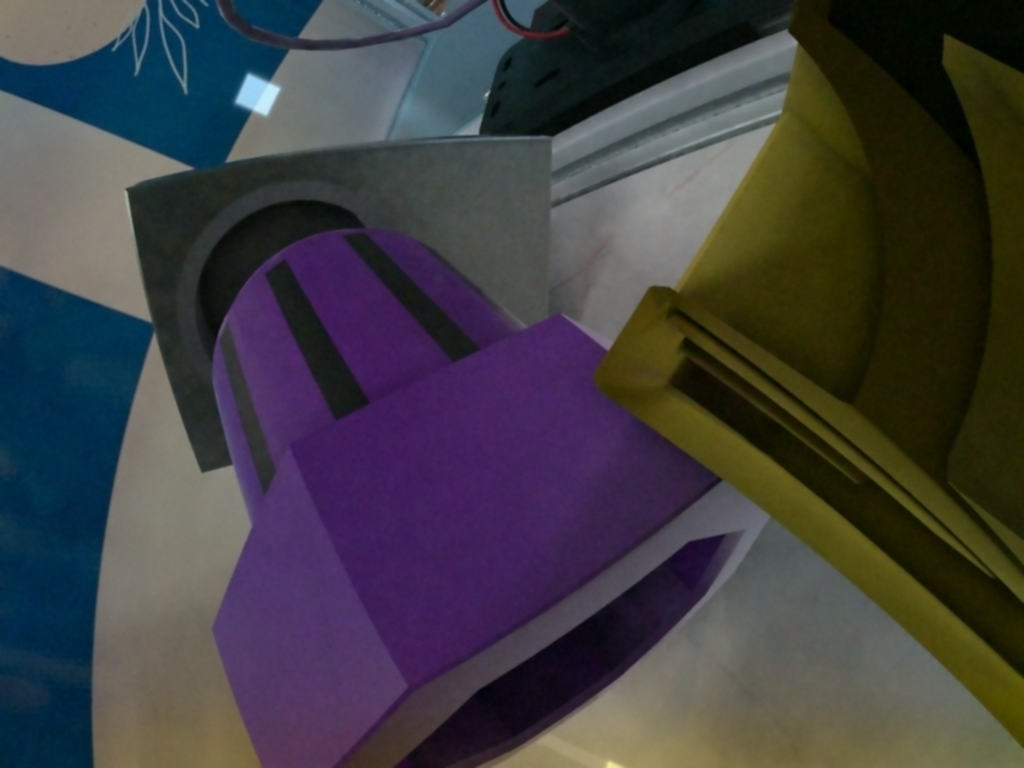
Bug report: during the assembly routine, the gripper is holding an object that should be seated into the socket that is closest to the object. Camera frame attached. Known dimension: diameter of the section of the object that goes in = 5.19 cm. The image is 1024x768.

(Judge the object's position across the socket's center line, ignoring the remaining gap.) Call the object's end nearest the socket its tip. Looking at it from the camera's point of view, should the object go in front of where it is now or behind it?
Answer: behind
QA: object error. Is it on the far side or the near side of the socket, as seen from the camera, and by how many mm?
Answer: Near side, 1 mm
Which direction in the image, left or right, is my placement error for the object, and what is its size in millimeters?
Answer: Right, 4 mm
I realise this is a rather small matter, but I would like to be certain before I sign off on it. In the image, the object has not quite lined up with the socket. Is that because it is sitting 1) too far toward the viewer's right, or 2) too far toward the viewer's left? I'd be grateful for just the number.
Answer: 1
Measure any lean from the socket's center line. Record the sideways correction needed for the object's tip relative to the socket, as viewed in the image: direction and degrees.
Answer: Right, 3°
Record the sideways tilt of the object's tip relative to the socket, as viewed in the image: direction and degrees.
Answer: Left, 3°
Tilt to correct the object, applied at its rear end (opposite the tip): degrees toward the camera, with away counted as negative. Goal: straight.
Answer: 12°
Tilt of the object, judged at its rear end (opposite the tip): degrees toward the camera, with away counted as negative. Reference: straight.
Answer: -12°
